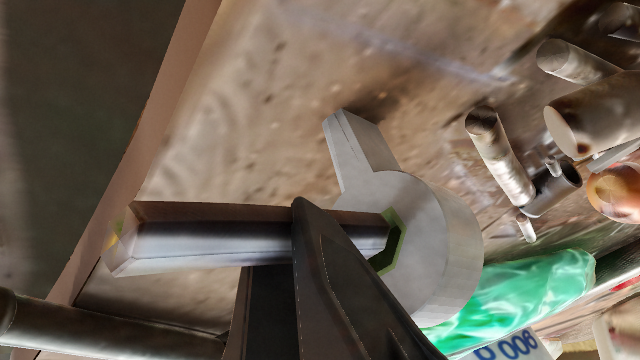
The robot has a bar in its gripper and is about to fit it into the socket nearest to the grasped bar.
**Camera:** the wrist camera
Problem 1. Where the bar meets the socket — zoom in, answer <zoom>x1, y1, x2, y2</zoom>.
<zoom>250, 170, 440, 360</zoom>
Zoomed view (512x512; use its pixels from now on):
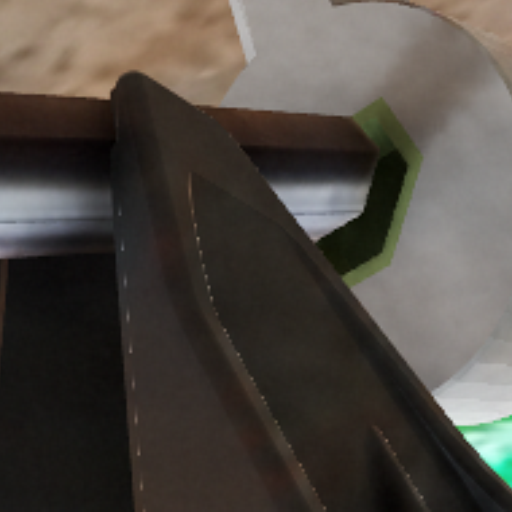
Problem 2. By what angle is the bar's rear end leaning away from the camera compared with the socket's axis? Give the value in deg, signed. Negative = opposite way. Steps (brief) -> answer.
If it were straight, the bar would be seen about 37° from end-on
It's seen about 31° from end-on
Its rear end leans 37 - 31 = 6° toward the camera, so its leading end points away from the camera
Final answer: -6
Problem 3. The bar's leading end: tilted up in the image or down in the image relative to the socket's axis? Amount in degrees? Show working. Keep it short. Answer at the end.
Leading end at (338, 179)
50 mm back along its center line: (37, 182)
If it were straight, that would be at (5, 102)
The difference has a component of 70.7 px down in the image
At about 11.58 px/mm, that's 70.7 / 11.58 = 6.1 mm
Its rear end leans asin(6.1 / 50) = 7° that way, so its leading end points up in the image
Final answer: up, 7°
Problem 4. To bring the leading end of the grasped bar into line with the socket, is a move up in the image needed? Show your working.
Leading end at (338, 179), socket at (346, 203)
Gap along the axis ≈ 2.2 mm
Pushed straight in, it lands at (349, 182)
Its miss has a component of 21.8 px up in the image
Scale that way ≈ 8.93 px/mm
Offset = 21.8 / 8.93 = 2.4 mm
Final answer: no
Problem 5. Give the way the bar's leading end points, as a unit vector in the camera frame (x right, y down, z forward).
[0.59, 0.07, 0.80]
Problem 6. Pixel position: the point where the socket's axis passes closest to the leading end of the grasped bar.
(335, 201)
